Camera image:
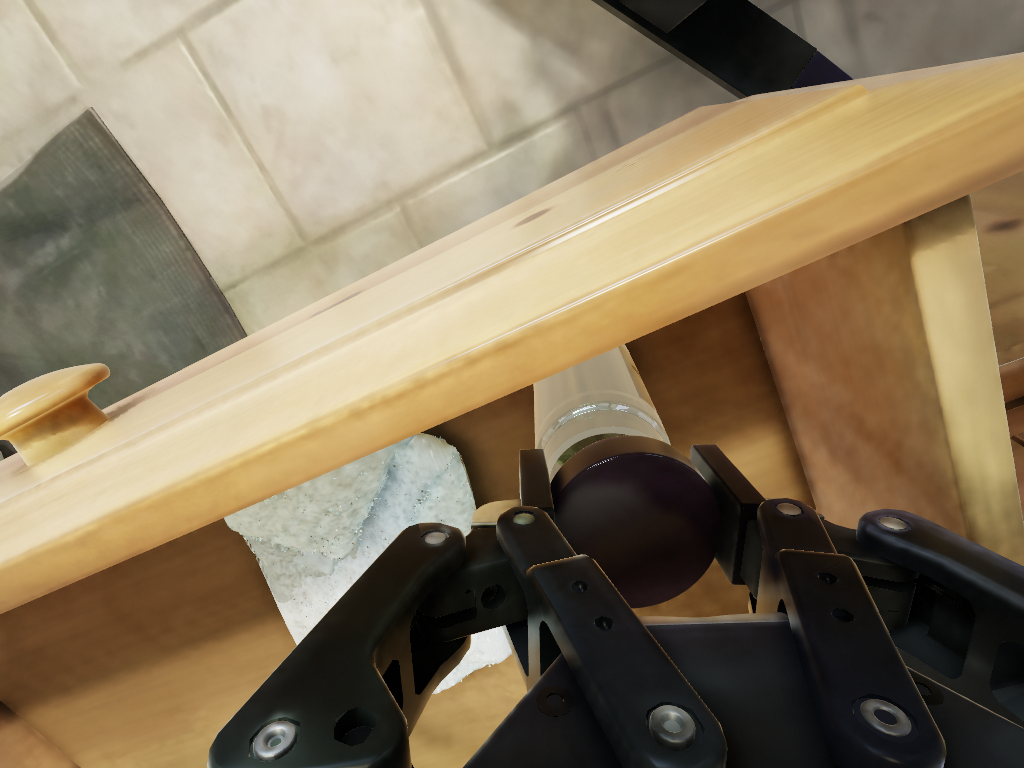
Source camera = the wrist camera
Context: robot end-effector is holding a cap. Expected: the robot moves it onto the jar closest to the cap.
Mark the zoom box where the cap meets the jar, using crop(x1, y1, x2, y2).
crop(490, 340, 750, 600)
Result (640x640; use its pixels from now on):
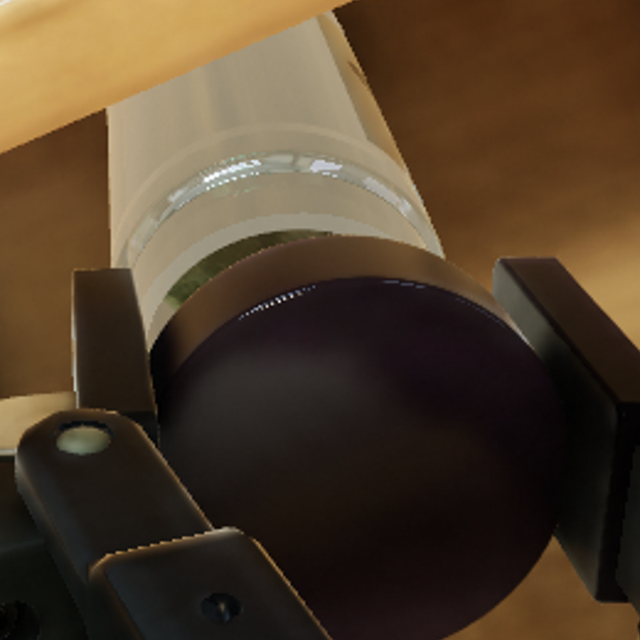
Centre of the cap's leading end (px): (332, 421)
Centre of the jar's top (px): (291, 359)
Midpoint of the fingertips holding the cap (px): (307, 334)
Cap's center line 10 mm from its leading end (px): (352, 470)
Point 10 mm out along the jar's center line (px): (302, 411)
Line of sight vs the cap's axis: 31°
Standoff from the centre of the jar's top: 10.6 mm
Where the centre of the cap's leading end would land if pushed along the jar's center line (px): (319, 366)
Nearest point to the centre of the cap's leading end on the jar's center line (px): (303, 414)
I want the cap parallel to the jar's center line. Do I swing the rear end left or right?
Left
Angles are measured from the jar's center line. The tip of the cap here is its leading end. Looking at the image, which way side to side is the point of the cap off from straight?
Left
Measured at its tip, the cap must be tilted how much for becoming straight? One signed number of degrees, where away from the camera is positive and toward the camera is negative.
-7°
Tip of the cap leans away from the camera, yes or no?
Yes
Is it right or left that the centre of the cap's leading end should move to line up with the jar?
Left
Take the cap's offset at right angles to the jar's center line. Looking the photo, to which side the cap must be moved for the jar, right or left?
Left
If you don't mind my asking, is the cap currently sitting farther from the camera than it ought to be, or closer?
farther
